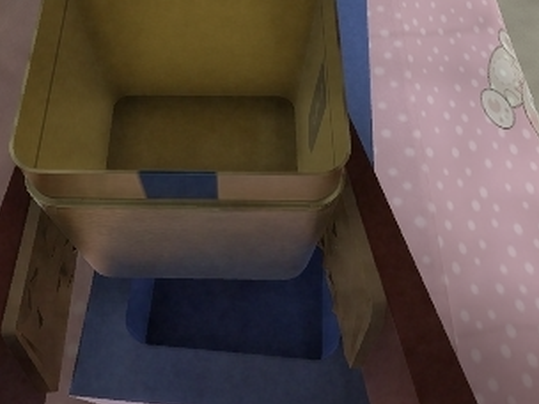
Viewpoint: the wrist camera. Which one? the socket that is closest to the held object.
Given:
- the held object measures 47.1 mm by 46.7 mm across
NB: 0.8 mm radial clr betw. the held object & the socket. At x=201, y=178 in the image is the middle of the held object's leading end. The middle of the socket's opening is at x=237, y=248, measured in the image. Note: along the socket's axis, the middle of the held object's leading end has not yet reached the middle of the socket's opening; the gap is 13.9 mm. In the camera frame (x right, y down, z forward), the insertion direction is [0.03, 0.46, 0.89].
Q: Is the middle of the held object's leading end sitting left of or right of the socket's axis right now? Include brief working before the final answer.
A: Bottom at x=201, y=178, socket at x=237, y=248
Gap along the axis ≈ 13.9 mm
Pushed straight in, it lands at x=205, y=203
Its miss has a component of 28.4 px left
Scale that way ≈ 4.04 px/mm
Offset = 28.4 / 4.04 = 7.0 mm
=> left
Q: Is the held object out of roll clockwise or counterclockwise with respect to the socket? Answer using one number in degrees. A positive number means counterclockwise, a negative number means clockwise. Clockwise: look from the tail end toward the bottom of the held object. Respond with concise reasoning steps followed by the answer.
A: Across its bottom, its midline runs from x=99, y=177 to x=304, y=179
Matched to the socket, that would run from x=100, y=170 to x=304, y=186
So it's rolled about 4° counterclockwise
=> 4
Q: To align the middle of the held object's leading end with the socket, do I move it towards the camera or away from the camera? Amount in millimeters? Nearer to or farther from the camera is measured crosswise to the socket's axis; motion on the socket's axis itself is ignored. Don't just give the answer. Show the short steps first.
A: Bottom at x=201, y=178, socket at x=237, y=248
Gap along the axis ≈ 13.9 mm
Pushed straight in, it lands at x=205, y=203
Its miss has a component of 48.0 px away from the camera
Scale that way ≈ 3.78 px/mm
Offset = 48.0 / 3.78 = 12.7 mm
=> towards, 12.7 mm
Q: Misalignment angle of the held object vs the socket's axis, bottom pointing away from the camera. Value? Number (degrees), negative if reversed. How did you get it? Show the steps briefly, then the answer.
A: If it were straight, the held object would be seen about 27° from end-on
It's seen about 25° from end-on
Its tail end leans 27 - 25 = 2° towards the camera, so its bottom points away from the camera
=> 2
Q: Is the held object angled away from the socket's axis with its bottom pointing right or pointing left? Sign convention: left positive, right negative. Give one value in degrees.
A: 1
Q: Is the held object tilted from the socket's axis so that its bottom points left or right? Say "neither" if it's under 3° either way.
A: neither
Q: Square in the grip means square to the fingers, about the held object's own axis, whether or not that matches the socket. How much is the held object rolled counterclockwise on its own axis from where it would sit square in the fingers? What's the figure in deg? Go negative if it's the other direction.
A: -5
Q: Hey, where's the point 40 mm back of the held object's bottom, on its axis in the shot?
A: x=189, y=74
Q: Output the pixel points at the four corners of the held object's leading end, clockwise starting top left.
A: x=110, y=92, x=299, y=94, x=309, y=281, x=86, y=277
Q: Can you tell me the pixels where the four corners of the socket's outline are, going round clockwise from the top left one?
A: x=153, y=154, x=338, y=167, x=340, y=362, x=121, y=342
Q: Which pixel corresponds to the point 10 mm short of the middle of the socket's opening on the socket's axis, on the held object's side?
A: x=237, y=233
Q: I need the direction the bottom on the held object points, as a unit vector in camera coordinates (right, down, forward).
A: [0.01, 0.44, 0.90]
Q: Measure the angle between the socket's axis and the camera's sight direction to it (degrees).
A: 19°
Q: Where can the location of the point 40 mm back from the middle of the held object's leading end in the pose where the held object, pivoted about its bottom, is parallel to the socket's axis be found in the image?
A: x=185, y=69
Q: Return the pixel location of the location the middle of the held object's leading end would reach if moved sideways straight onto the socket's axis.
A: x=237, y=227
